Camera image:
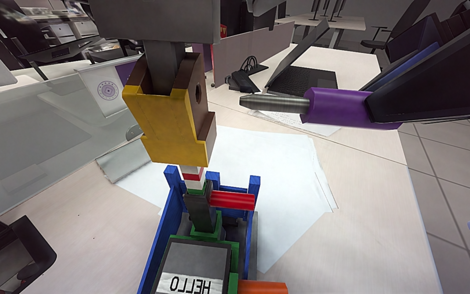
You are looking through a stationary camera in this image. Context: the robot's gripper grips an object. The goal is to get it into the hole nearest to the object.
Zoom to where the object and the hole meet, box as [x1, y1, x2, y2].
[170, 30, 340, 200]
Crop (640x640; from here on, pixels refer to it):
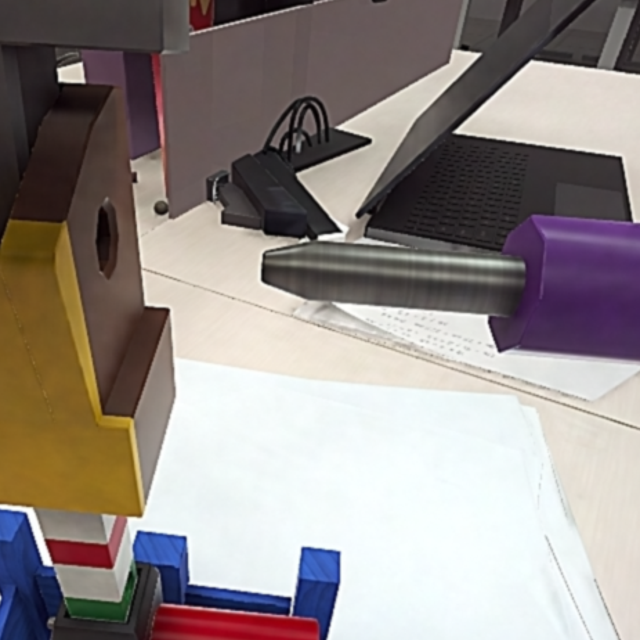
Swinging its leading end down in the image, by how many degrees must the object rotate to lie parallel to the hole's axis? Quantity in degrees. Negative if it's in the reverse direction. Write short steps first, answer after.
Leading end at (261, 266)
30 mm back along its center line: (512, 286)
If it were straight, that would be at (515, 285)
The difference has a component of 1.4 px down in the image
At about 8.85 px/mm, that's 1.4 / 8.85 = 0.2 mm
Its back end leans asin(0.2 / 30) = 0° that way
So: 0
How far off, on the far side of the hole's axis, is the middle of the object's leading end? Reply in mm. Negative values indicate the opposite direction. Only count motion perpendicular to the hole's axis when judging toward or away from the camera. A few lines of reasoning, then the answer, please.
Leading end at (261, 266), hole at (107, 239)
Gap along the axis ≈ 19.1 mm
Pushed straight in, it lands at (105, 255)
Its miss has a component of 1.4 px toward the camera
Scale that way ≈ 2.37 px/mm
Offset = 1.4 / 2.37 = 0.6 mm
So: -0.6
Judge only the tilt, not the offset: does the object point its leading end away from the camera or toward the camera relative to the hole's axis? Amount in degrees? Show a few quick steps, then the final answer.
If it were straight, the object would be seen about 88° from end-on
It's seen about 89° from end-on
Its back end leans 89 - 88 = 1° away from the camera, so its leading end points toward the camera
So: Toward, 1°
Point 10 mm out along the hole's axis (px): (188, 245)
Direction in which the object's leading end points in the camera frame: [-1.00, -0.09, 0.02]
